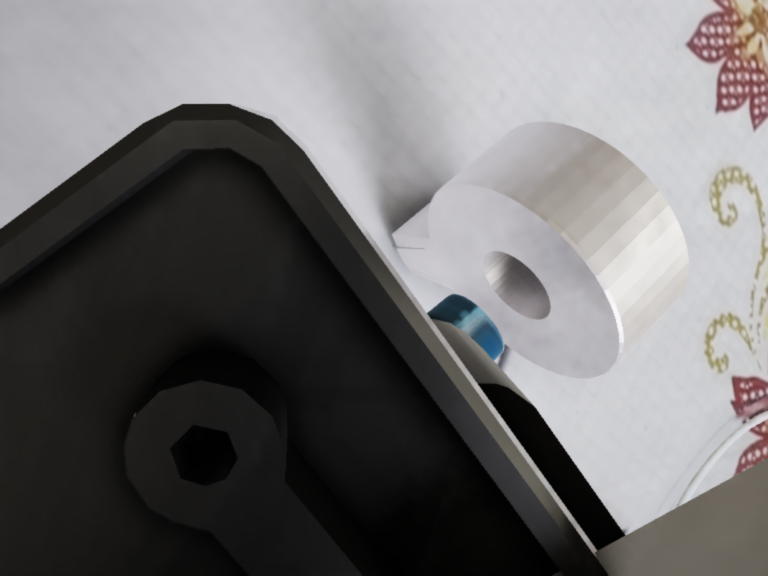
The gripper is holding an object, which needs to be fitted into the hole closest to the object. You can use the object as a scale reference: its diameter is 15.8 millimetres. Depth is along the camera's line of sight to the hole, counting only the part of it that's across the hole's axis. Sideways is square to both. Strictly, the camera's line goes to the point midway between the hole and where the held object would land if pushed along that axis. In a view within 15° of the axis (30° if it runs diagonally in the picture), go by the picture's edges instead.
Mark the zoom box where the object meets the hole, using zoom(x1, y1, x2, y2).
zoom(440, 200, 660, 420)
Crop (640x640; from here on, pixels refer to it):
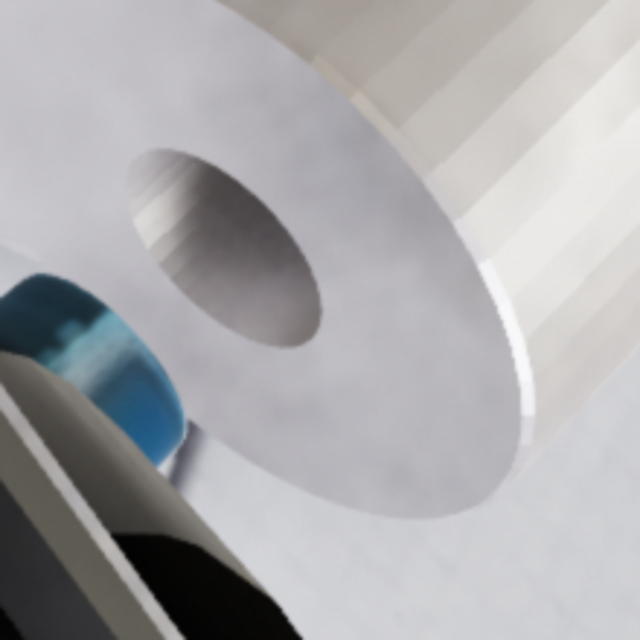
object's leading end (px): x=102, y=361
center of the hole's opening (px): x=220, y=249
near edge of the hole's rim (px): x=267, y=206
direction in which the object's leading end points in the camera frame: [0.72, -0.61, 0.33]
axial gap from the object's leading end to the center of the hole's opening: 13.7 mm
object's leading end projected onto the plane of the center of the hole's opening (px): x=238, y=233
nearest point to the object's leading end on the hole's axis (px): x=87, y=375
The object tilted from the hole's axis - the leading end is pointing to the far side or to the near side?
near side
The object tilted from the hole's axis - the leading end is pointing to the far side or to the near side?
near side
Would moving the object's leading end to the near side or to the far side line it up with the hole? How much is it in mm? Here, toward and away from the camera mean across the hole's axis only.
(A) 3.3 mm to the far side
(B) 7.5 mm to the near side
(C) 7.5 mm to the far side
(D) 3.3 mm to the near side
A
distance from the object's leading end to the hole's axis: 3.3 mm
